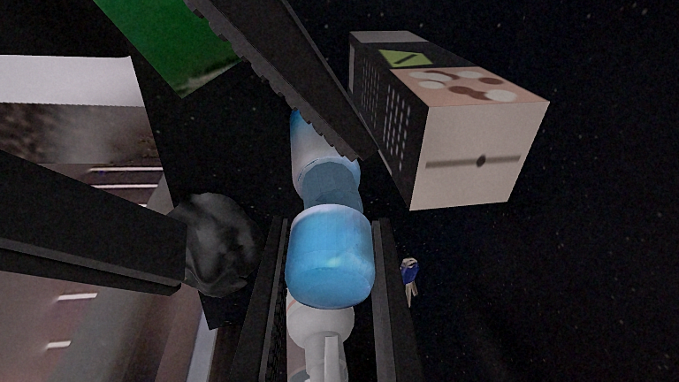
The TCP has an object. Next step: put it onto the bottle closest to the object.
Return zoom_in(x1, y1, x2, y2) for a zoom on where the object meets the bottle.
zoom_in(240, 110, 450, 320)
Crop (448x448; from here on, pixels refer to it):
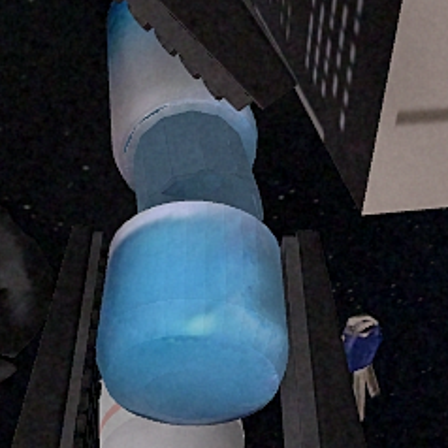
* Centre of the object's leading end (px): (194, 262)
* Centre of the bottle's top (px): (202, 221)
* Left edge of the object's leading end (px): (110, 268)
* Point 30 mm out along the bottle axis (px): (221, 307)
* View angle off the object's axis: 50°
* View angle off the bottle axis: 41°
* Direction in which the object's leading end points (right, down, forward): [0.00, -0.67, 0.74]
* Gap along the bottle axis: 22.8 mm
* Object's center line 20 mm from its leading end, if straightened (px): (207, 331)
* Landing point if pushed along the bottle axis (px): (183, 199)
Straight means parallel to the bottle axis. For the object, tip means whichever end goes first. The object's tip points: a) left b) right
b
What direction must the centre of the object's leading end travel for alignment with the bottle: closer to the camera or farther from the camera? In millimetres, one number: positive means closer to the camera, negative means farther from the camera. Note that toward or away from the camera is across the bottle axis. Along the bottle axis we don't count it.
-8.4
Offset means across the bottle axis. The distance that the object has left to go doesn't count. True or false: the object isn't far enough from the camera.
True
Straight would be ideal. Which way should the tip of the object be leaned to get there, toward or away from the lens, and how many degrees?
Away from the lens, 5°
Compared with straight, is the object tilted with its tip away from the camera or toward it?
It's tilted with its tip toward the camera.
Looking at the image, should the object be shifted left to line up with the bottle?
No
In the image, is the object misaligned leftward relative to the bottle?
Yes
